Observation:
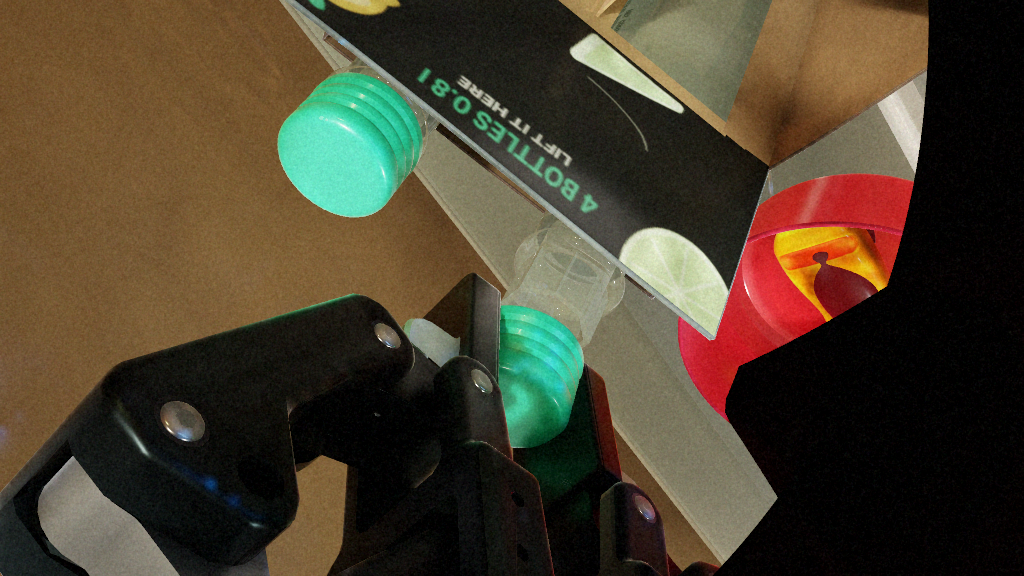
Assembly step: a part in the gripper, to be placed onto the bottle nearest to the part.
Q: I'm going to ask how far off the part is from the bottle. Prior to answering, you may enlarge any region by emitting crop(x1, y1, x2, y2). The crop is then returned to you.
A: crop(420, 190, 650, 420)
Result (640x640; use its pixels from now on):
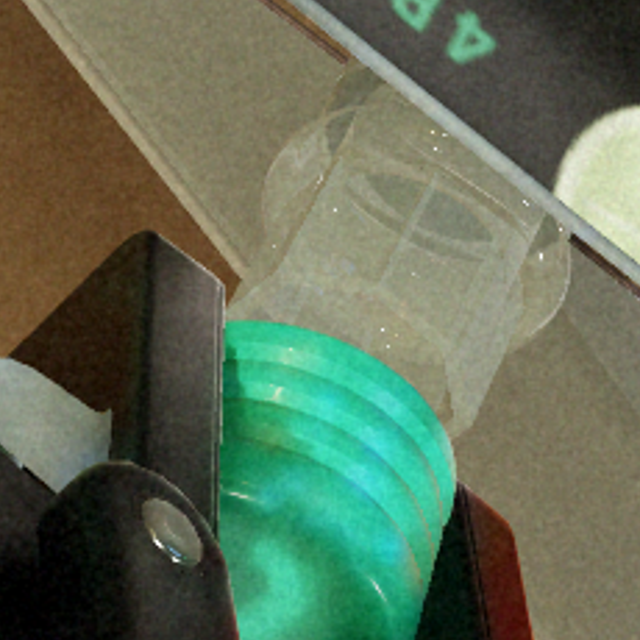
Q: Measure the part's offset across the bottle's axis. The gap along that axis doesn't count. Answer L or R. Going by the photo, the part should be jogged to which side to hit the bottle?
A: R
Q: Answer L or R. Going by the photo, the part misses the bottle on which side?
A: L
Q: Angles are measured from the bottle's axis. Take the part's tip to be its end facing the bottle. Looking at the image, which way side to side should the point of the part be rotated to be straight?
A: Right
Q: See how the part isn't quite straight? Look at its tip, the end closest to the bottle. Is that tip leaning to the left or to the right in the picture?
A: Left
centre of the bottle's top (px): (346, 370)
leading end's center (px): (287, 438)
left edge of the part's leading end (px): (124, 372)
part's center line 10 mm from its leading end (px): (253, 539)
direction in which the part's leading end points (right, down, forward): [0.25, -0.68, 0.69]
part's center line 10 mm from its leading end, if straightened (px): (237, 534)
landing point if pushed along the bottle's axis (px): (325, 363)
